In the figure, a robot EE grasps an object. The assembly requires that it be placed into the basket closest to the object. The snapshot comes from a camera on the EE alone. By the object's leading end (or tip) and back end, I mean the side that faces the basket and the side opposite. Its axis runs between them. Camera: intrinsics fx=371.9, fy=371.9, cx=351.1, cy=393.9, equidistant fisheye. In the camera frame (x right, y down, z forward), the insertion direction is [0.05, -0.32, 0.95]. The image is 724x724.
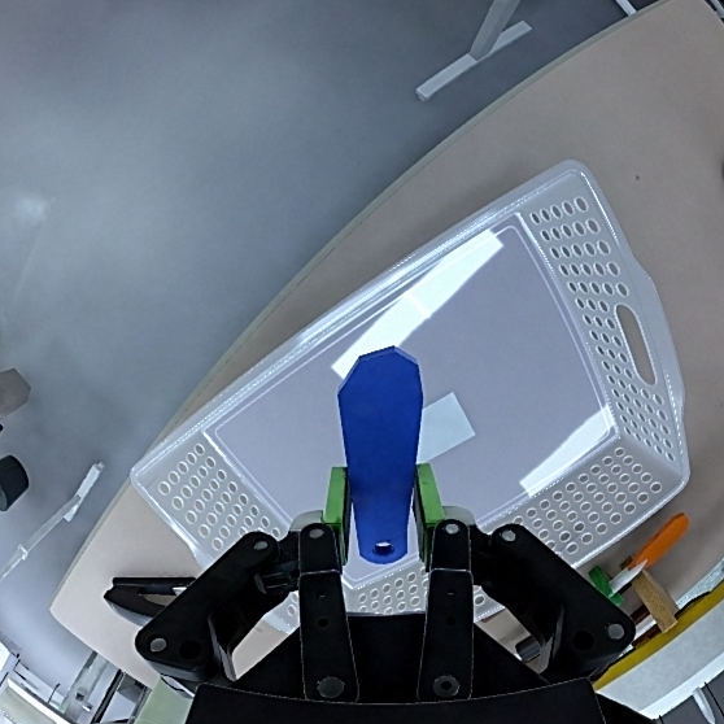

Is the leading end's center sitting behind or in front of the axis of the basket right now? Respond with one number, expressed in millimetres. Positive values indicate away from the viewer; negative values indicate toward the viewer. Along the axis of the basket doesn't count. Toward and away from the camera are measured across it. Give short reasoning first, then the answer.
Leading end at [386, 470], basket at [446, 499]
Gap along the axis ≈ 11.7 mm
Pushed straight in, it lands at [385, 457]
Its miss has a component of 53.7 px toward the viewer
Scale that way ≈ 1.74 px/mm
Offset = 53.7 / 1.74 = 30.9 mm
Final answer: -30.9
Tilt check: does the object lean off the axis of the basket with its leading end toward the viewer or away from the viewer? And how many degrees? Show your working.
If it were straight, the object would be seen about 31° from end-on
It's seen about 37° from end-on
Its back end leans 37 - 31 = 6° away from the viewer, so its leading end points toward the viewer
Final answer: Toward, 6°
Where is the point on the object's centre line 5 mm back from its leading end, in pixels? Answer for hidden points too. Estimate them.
[386, 477]
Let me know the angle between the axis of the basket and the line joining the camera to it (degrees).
37°
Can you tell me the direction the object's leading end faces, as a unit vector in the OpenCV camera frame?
[0.03, -0.43, 0.90]
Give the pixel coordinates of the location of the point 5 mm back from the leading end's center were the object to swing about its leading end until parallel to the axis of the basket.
[386, 476]
